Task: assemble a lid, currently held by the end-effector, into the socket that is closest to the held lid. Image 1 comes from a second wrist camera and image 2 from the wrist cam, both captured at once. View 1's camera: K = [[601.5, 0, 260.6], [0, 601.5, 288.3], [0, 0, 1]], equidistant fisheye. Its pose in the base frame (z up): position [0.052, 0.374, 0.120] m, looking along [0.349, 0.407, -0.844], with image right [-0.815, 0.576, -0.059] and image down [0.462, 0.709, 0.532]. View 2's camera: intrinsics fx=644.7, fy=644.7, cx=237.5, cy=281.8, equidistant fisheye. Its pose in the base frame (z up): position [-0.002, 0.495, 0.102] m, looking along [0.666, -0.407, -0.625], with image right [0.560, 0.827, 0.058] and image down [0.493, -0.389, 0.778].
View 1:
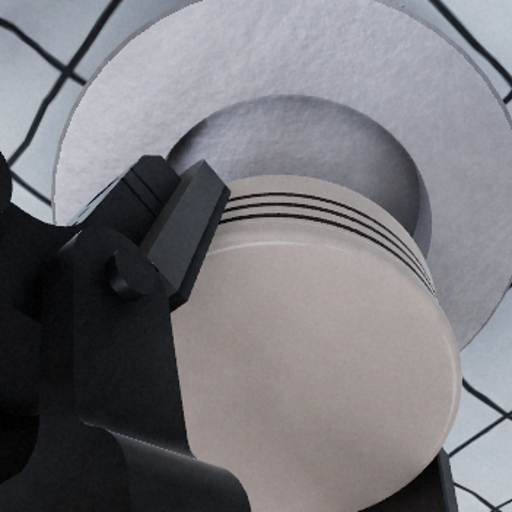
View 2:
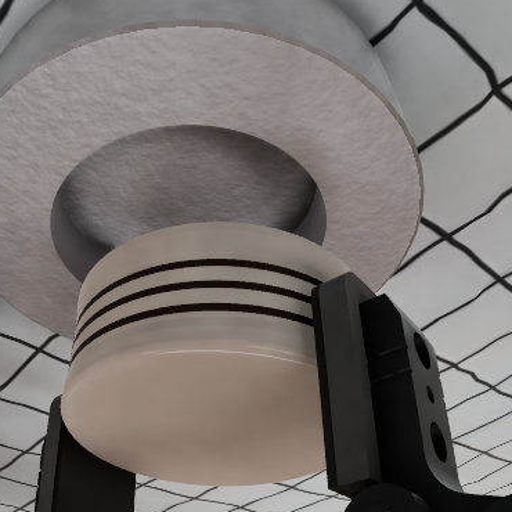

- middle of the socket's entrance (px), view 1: (288,235)
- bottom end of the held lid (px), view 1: (281,323)
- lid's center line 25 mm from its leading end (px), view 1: (276,401)
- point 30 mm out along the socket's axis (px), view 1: (285,308)
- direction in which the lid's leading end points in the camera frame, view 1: [0.07, -0.48, 0.88]
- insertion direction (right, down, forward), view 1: [0.06, -0.53, 0.84]
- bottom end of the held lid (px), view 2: (222,321)
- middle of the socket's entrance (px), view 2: (188,235)
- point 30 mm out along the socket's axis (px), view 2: (190,338)
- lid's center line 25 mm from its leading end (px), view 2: (220,424)
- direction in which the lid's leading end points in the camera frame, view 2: [0.00, -0.78, 0.62]
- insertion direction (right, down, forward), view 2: [-0.06, -0.78, 0.63]
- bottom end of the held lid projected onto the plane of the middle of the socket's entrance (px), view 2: (217,237)
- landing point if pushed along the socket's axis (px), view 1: (284,262)
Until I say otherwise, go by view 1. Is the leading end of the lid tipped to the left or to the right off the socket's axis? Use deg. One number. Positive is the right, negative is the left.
0.4
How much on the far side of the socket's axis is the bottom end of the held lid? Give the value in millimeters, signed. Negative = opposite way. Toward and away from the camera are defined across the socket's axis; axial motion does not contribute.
7.1
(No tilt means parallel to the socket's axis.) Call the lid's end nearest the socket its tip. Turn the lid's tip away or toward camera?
toward
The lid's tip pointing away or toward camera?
away
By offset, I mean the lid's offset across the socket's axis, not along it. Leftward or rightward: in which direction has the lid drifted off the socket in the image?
Leftward
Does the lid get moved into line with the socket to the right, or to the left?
right
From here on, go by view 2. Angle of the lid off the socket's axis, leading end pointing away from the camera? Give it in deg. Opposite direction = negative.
-0.3
